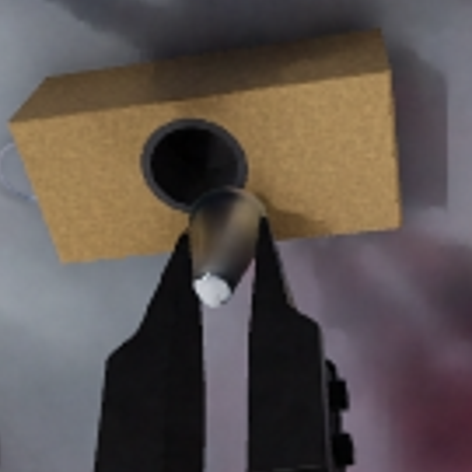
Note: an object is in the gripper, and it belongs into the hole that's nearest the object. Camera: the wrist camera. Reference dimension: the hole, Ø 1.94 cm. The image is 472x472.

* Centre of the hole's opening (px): x=194, y=168
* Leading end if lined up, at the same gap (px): x=192, y=173
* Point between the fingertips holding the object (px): x=225, y=225
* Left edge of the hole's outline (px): x=150, y=157
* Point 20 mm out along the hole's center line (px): x=180, y=215
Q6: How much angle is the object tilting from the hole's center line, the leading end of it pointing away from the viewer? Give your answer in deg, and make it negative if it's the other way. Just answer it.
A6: 5
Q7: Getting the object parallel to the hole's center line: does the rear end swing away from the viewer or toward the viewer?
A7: Away
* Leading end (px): x=229, y=222
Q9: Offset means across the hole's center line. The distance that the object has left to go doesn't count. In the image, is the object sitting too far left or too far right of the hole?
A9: Right
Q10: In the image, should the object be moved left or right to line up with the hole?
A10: Left
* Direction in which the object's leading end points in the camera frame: [0.07, -0.47, 0.88]
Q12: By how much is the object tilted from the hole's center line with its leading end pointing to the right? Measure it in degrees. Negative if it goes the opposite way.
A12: 2
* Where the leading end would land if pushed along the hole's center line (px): x=230, y=217
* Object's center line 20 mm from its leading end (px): x=218, y=267
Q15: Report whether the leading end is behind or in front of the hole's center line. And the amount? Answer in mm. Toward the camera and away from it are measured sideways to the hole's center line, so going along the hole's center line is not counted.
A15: 10.2 mm behind
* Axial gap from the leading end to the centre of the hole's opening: 2.4 mm
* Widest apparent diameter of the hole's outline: 89 px
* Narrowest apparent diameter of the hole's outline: 77 px
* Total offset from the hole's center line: 14.6 mm
